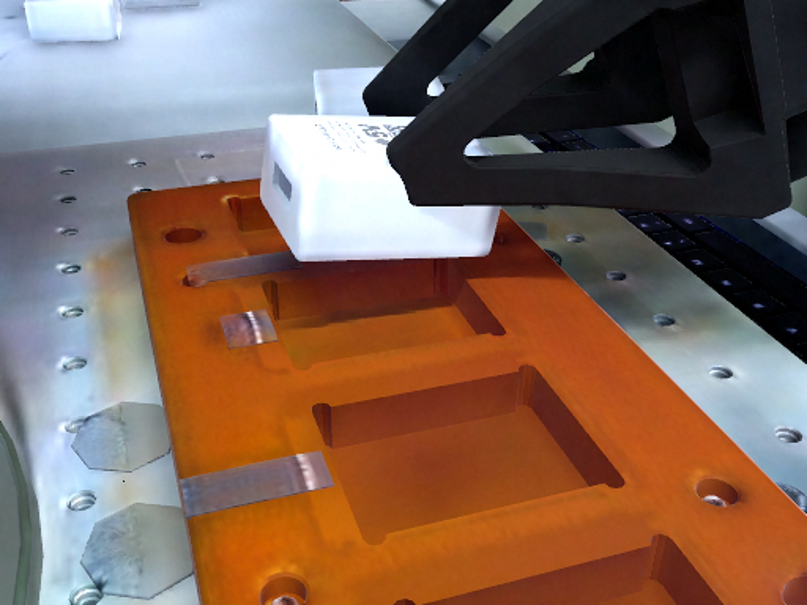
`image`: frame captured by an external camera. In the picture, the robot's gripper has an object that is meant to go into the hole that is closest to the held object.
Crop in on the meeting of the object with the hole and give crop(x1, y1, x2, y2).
crop(140, 0, 640, 500)
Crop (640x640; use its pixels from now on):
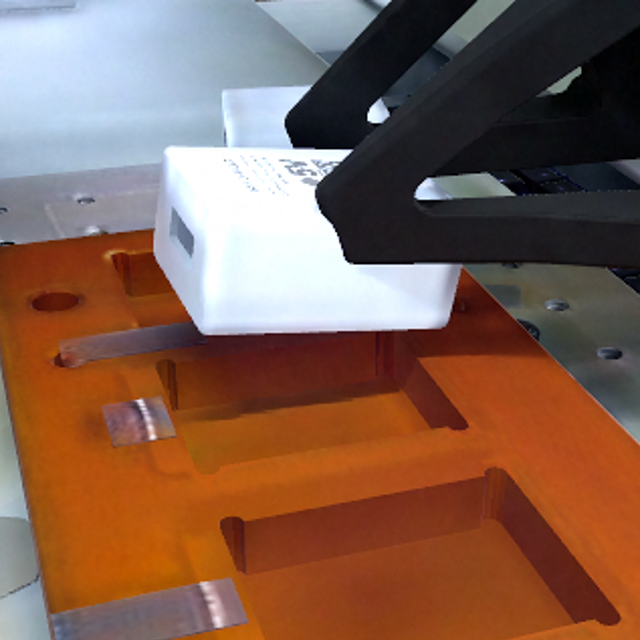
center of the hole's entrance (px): [305, 393]
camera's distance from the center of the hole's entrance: 20.7 cm
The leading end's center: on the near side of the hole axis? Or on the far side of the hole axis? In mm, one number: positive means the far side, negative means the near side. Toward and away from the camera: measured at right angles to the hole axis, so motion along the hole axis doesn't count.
16.7
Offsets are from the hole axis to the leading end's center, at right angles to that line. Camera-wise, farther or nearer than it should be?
Farther
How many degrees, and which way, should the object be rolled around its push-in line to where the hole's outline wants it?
4° clockwise.
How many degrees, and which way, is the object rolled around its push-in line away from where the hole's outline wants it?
4° counterclockwise.
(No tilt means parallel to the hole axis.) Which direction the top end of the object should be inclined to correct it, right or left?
It should be inclined to the left.
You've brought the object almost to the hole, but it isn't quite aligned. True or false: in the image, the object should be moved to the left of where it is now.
False
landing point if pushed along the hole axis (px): [295, 348]
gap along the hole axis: 11.3 mm
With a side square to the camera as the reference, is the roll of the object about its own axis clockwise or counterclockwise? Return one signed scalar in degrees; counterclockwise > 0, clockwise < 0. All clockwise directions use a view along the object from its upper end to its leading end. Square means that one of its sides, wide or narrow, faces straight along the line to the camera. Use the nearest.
25
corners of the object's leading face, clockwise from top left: [150, 255], [370, 255], [443, 333], [202, 340]
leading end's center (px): [294, 293]
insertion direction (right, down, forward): [-0.01, 0.86, 0.51]
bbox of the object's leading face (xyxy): [150, 255, 443, 340]
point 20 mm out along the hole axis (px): [305, 291]
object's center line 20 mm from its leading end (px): [313, 191]
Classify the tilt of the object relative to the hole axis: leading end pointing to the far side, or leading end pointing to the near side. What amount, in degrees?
near side, 1°
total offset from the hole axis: 16.8 mm
